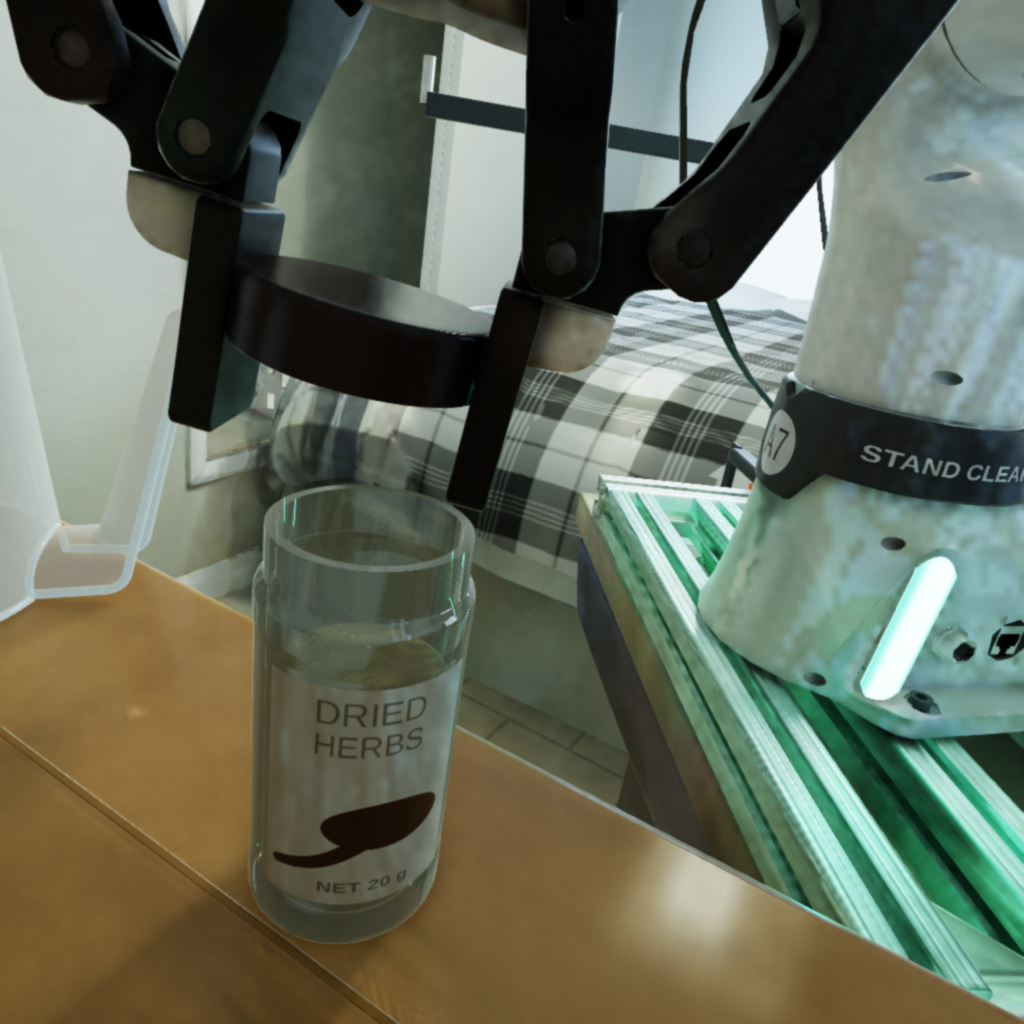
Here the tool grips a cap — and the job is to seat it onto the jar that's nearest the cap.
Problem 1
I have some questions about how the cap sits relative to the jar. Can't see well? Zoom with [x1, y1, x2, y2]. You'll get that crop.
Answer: [60, 190, 520, 650]
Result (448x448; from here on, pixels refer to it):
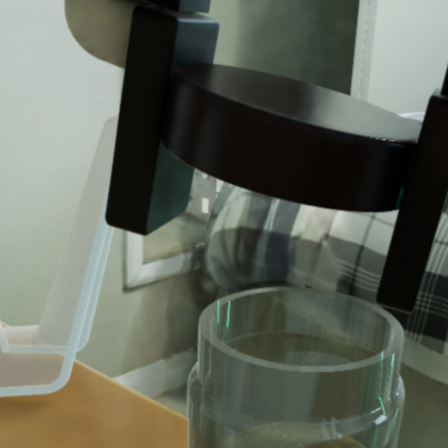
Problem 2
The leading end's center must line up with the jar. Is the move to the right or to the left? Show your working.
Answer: Leading end at (292, 167), jar at (304, 324)
Gap along the axis ≈ 29.2 mm
Pushed straight on, it lands at (281, 316)
Its miss has a component of 23.3 px to the left
Scale that way ≈ 5.31 px/mm
Offset = 23.3 / 5.31 = 4.4 mm
Final answer: right
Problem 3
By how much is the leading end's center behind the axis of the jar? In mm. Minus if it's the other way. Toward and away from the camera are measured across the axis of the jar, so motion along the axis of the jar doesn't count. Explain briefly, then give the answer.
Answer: Leading end at (292, 167), jar at (304, 324)
Gap along the axis ≈ 29.2 mm
Pushed straight on, it lands at (281, 316)
Its miss has a component of 6.2 px away from the viewer
Scale that way ≈ 2.12 px/mm
Offset = 6.2 / 2.12 = 2.9 mm
Final answer: 2.9
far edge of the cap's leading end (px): (296, 141)
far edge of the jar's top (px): (306, 287)
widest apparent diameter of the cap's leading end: 258 px
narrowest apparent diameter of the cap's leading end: 61 px
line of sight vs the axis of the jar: 66°
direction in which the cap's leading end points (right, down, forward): [-0.28, 0.89, 0.37]
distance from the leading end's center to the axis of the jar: 5.3 mm
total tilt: 8°
